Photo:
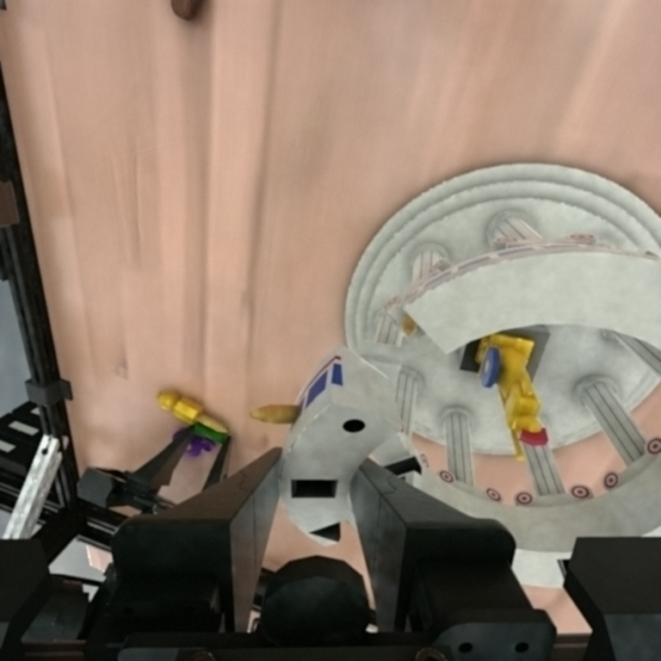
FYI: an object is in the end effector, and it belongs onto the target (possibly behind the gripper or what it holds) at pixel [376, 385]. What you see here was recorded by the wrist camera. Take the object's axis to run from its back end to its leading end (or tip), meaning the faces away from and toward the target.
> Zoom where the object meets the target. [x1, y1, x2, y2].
[180, 240, 520, 580]
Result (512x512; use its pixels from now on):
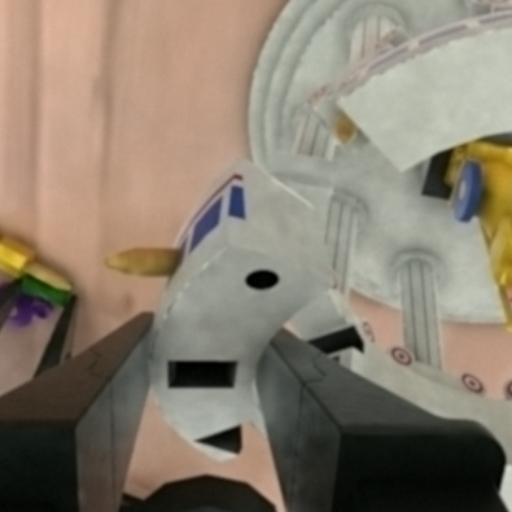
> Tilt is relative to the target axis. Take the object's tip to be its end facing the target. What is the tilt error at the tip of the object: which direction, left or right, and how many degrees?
Left, 18°
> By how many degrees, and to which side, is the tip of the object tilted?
18° to the left
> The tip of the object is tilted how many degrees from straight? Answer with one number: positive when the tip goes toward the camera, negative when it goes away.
+12°
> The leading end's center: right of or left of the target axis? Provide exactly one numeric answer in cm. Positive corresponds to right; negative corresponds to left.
-1.41
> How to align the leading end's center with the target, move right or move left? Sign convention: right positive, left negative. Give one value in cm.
1.41
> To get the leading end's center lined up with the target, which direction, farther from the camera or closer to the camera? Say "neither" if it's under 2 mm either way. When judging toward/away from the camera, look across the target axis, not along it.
closer
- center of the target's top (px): (295, 219)
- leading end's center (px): (229, 290)
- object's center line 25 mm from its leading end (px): (232, 368)
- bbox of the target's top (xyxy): [261, 175, 333, 260]
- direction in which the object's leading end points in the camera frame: [-0.03, -0.64, 0.77]
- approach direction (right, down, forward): [0.25, -0.41, 0.88]
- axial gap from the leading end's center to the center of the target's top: 4.37 cm
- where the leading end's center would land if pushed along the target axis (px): (257, 214)
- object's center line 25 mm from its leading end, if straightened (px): (207, 350)
